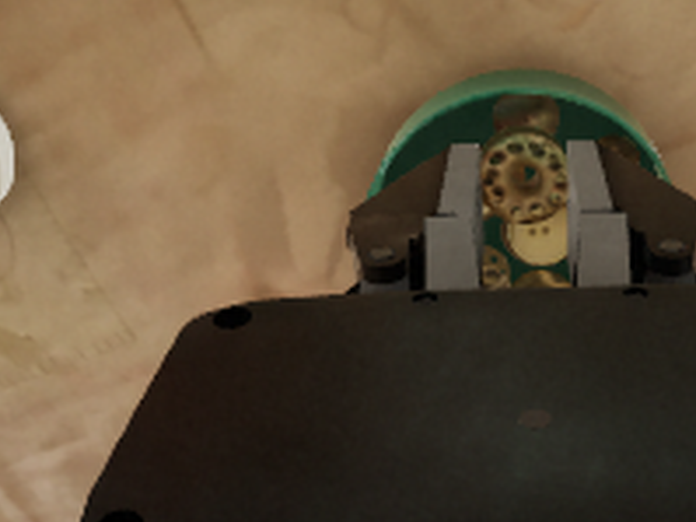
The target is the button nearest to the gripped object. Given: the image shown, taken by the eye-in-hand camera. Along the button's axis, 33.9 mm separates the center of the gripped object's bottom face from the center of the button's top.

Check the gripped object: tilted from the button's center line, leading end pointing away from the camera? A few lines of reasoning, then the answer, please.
If it were straight, the gripped object would be seen about 23° from end-on
It's seen about 14° from end-on
Its rear end leans 23 - 14 = 9° toward the camera, so its leading end points away from the camera
=> Yes
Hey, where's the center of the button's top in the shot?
[526, 119]
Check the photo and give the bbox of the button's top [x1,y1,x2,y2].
[492, 87, 559, 150]
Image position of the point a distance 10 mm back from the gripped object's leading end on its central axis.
[523, 180]
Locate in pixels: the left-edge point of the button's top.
[492, 122]
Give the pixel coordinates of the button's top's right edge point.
[560, 116]
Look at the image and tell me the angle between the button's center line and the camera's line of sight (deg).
20 degrees
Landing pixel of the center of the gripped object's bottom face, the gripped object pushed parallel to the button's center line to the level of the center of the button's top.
[518, 117]
